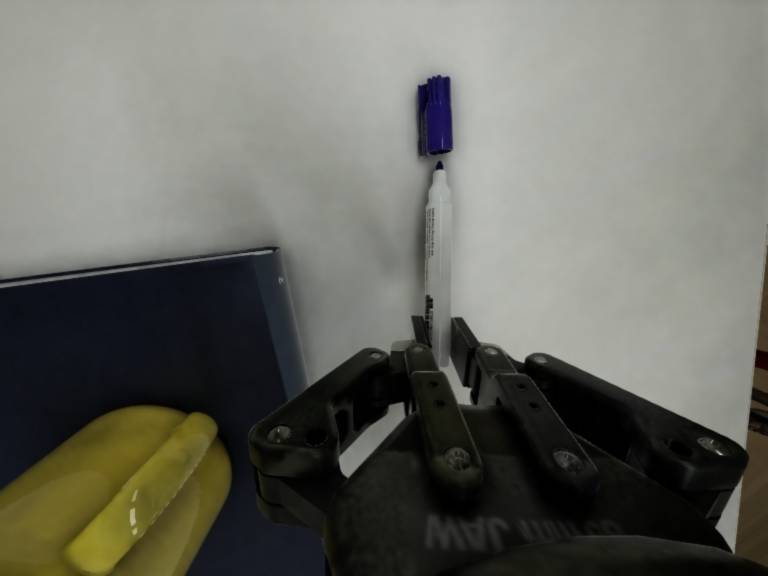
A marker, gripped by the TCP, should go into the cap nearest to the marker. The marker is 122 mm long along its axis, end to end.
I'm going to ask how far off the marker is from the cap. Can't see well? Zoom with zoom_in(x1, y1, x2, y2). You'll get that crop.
zoom_in(380, 120, 480, 220)
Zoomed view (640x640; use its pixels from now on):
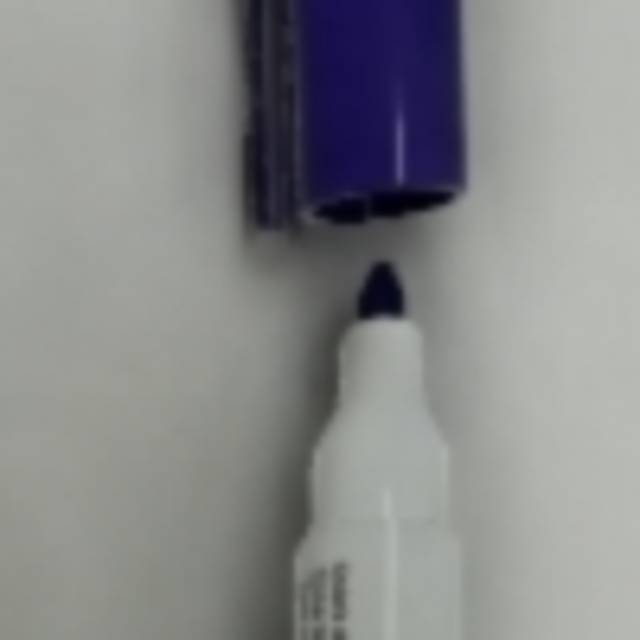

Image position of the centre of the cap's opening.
[383, 205]

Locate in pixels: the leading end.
[382, 263]

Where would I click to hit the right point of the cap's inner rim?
[455, 195]

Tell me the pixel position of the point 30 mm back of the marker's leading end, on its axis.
[378, 565]

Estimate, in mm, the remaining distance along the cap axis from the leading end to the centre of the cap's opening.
5.0 mm

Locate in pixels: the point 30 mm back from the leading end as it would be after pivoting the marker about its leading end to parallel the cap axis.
[394, 587]

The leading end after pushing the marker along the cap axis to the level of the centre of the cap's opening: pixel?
[380, 206]

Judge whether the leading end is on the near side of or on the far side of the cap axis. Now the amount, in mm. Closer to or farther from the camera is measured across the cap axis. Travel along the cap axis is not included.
Unclear from this view: probably between 6.0 mm to the near side and 7.0 mm to the far side. A closer look or another angle would help.

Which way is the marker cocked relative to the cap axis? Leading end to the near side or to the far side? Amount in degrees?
far side, 22.0 deg

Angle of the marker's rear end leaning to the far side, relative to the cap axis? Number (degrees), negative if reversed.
-22.0
